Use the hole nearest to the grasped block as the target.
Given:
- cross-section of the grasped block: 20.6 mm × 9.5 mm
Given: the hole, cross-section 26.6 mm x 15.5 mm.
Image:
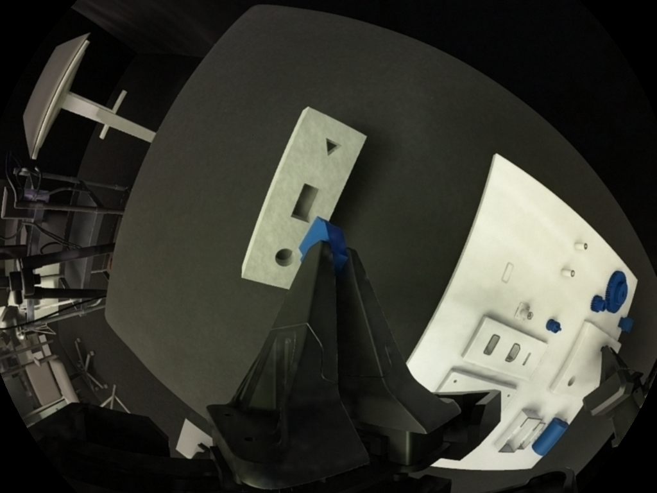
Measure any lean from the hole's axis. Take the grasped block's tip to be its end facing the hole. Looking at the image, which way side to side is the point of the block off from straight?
Left
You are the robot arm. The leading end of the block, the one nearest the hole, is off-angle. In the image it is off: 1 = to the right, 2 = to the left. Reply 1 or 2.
2
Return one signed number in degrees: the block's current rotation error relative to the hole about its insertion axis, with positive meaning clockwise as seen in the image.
6
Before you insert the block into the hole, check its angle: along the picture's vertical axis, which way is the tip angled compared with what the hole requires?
Up
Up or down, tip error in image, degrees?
Up 7°
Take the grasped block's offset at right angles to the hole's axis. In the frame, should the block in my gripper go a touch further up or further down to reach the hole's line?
down
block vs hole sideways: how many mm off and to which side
11.0 mm, left
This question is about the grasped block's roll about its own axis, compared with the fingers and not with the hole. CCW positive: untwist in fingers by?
+5°
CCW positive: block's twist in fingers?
-5°
